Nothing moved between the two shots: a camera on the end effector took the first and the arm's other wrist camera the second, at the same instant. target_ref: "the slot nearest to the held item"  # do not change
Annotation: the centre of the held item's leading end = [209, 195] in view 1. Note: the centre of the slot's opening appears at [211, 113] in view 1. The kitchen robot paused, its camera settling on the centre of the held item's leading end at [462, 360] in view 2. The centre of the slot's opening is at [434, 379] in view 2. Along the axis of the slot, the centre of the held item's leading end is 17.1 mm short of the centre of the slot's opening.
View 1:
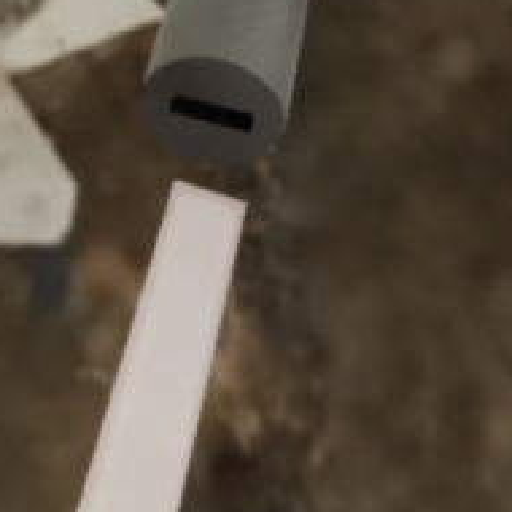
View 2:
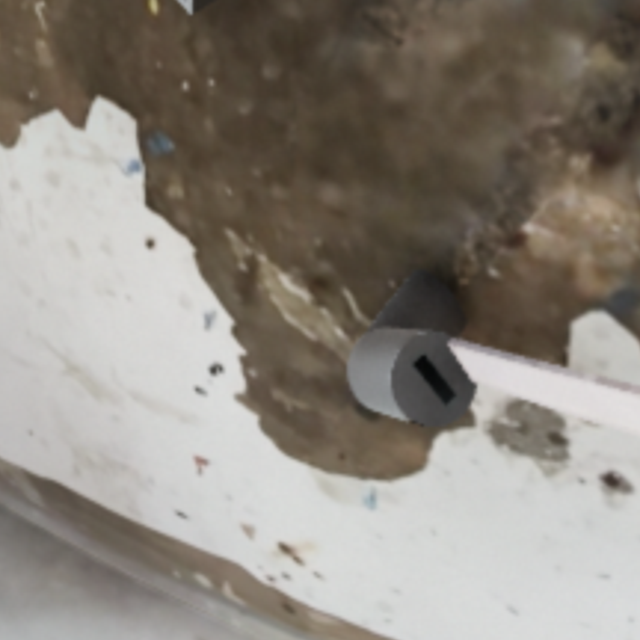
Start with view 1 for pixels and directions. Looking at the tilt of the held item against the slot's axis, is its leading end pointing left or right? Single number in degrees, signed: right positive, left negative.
1
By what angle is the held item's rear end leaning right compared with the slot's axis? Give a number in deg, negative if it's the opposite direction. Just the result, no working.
-1
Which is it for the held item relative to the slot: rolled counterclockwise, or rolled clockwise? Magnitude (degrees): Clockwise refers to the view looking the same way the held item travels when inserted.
clockwise, 4°
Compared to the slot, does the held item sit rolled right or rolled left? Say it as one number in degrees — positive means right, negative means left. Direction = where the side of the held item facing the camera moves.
4
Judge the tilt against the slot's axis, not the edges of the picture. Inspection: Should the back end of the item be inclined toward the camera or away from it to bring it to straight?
The back end should be inclined 4° away from the camera.
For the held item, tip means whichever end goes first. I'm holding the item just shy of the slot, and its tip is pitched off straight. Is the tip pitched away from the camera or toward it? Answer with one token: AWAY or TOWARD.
AWAY
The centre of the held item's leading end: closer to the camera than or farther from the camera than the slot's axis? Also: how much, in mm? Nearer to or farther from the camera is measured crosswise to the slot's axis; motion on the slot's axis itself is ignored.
farther, 7.5 mm
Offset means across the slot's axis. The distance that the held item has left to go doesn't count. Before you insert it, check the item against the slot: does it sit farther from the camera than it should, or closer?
Farther
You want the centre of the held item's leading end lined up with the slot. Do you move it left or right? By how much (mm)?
left, 3.7 mm
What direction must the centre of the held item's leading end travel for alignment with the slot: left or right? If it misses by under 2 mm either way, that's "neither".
left
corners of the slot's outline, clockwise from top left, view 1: [172, 93], [254, 115], [250, 132], [168, 111]
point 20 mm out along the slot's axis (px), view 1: [195, 176]
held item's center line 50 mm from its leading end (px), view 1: [162, 375]
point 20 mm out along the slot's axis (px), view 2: [457, 384]
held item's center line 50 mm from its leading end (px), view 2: [525, 379]
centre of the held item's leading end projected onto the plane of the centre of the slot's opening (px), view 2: [443, 357]
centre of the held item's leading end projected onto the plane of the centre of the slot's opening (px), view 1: [221, 141]
